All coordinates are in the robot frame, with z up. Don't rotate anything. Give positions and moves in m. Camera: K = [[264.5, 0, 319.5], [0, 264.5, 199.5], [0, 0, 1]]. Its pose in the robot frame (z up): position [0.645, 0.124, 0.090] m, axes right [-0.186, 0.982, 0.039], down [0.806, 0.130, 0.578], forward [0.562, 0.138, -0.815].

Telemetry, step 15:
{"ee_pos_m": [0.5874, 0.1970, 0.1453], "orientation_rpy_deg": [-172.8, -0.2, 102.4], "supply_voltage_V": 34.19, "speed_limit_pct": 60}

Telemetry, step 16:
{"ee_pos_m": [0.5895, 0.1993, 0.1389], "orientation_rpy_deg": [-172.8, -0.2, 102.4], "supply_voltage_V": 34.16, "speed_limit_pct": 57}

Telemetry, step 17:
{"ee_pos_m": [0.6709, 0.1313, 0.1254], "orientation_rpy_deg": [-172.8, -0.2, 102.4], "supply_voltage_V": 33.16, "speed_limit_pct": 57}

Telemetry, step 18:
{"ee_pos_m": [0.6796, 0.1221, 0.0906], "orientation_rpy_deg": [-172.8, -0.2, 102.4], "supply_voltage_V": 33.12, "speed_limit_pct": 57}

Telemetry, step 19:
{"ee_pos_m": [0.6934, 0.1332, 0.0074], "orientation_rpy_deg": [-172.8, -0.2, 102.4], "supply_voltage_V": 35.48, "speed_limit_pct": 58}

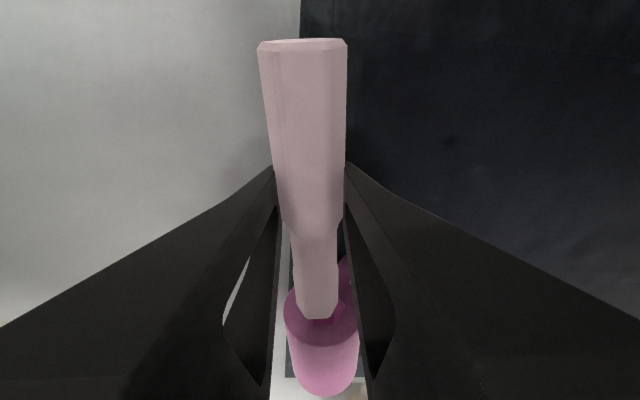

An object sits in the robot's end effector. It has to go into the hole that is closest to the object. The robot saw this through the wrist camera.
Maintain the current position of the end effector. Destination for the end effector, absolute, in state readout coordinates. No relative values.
[0.6934, 0.1332, 0.0074]
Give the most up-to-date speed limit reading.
58%
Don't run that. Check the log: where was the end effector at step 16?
[0.5895, 0.1993, 0.1389]
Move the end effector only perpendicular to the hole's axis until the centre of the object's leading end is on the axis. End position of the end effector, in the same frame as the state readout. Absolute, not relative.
[0.6929, 0.1357, 0.0042]
